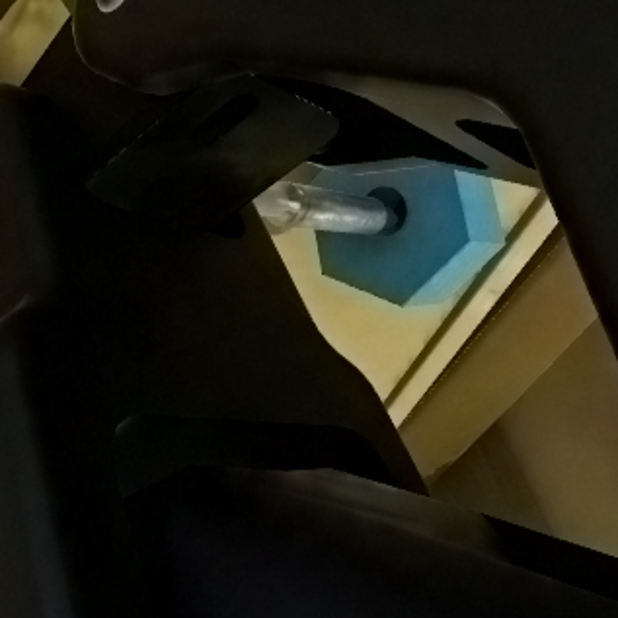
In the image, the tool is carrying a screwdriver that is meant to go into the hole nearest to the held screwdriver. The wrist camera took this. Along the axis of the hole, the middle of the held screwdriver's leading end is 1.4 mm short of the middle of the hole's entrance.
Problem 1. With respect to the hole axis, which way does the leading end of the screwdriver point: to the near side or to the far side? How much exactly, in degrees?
far side, 0.6 degrees
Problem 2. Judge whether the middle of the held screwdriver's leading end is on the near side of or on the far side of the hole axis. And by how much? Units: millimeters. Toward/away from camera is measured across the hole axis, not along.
near side, 4.1 mm
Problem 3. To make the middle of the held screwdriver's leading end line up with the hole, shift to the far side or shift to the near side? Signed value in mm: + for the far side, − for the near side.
4.1
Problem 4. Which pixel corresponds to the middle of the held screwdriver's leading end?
(394, 219)
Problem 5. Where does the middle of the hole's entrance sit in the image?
(383, 211)
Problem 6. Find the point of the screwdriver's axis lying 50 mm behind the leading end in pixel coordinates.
(303, 206)
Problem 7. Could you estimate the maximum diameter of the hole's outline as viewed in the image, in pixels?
50 px
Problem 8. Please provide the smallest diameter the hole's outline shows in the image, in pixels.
45 px
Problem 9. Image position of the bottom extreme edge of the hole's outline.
(380, 236)
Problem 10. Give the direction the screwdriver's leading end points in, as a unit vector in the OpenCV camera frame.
[0.49, 0.16, 0.86]
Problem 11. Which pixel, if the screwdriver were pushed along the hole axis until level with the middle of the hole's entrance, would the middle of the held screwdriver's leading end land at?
(396, 219)
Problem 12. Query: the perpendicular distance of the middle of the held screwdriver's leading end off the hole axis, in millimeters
4.5 mm
